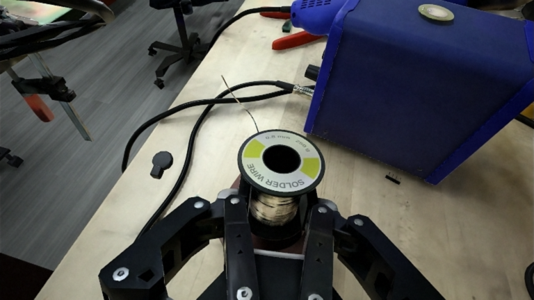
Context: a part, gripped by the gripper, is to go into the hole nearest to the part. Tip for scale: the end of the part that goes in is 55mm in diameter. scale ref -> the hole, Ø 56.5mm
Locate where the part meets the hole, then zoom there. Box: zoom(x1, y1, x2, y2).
zoom(150, 30, 400, 280)
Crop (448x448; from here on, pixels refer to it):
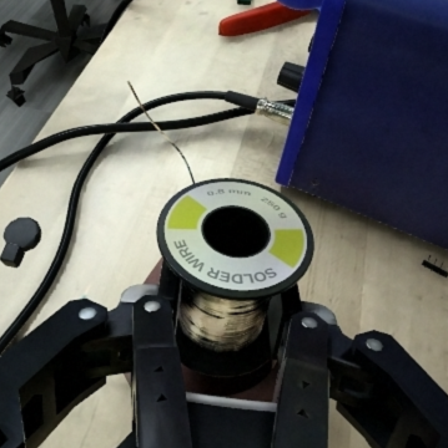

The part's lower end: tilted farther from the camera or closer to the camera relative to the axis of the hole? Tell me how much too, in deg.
closer, 8°

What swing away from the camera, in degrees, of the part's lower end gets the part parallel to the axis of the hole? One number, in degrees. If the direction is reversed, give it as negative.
+8

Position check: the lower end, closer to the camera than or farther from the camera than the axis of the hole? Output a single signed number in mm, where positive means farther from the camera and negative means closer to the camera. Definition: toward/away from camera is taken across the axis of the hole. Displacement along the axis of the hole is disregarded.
+3

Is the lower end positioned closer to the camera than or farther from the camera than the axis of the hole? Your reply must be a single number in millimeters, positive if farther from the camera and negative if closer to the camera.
+3
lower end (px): (220, 316)
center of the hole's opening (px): (217, 328)
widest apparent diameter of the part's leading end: 129 px
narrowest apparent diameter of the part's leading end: 111 px
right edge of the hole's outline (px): (283, 341)
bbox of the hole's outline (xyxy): [152, 270, 282, 395]
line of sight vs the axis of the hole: 24°
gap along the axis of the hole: 5 mm
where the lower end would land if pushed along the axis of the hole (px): (219, 320)
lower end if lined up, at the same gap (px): (218, 323)
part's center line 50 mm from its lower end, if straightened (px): (231, 253)
